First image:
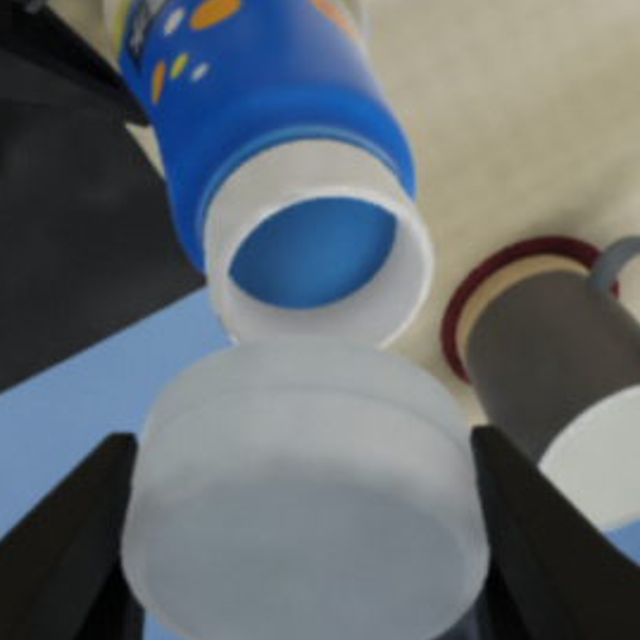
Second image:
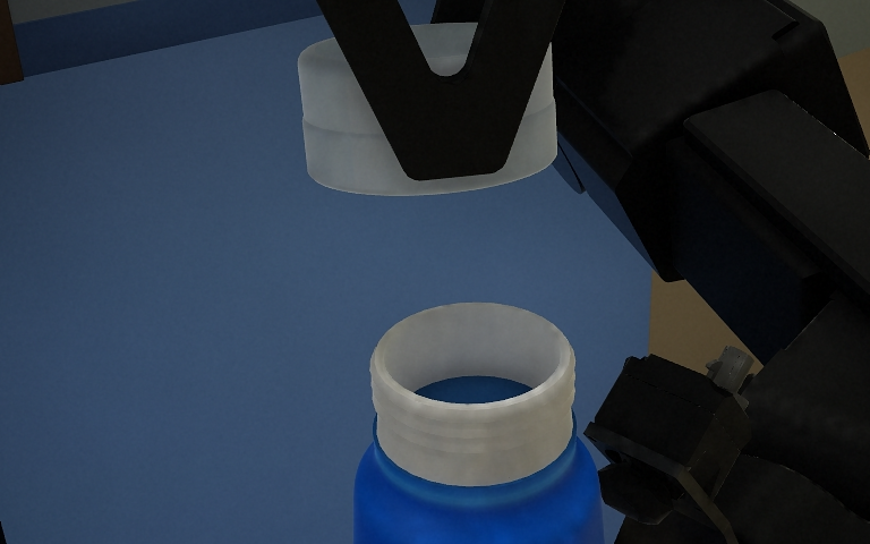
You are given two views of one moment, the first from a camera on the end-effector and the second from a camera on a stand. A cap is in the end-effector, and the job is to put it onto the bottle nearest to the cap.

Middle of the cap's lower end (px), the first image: (305, 459)
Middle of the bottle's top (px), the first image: (325, 283)
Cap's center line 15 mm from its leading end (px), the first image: (304, 550)
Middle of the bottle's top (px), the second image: (472, 352)
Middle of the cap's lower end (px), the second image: (432, 162)
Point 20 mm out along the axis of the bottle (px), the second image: (468, 249)
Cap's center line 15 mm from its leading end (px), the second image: (425, 72)
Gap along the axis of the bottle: 32.1 mm
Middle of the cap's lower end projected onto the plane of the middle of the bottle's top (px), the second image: (440, 328)
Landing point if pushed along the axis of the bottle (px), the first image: (269, 314)
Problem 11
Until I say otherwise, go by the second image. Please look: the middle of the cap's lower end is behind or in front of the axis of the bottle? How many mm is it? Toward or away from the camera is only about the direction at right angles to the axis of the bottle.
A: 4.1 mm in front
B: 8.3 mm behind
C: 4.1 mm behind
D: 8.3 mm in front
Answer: B
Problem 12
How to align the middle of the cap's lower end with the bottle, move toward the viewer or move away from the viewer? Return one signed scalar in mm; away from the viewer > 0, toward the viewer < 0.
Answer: -8.3
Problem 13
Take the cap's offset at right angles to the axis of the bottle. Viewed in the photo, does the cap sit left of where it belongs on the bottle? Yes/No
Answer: Yes
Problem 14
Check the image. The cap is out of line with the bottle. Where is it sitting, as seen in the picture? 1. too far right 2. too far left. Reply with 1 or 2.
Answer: 2
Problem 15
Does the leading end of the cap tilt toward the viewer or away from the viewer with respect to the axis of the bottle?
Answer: Toward
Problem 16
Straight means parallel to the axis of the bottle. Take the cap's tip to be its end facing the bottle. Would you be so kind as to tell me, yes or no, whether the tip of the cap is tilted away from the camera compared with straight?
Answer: No
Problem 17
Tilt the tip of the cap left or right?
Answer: Left
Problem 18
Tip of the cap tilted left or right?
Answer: Right
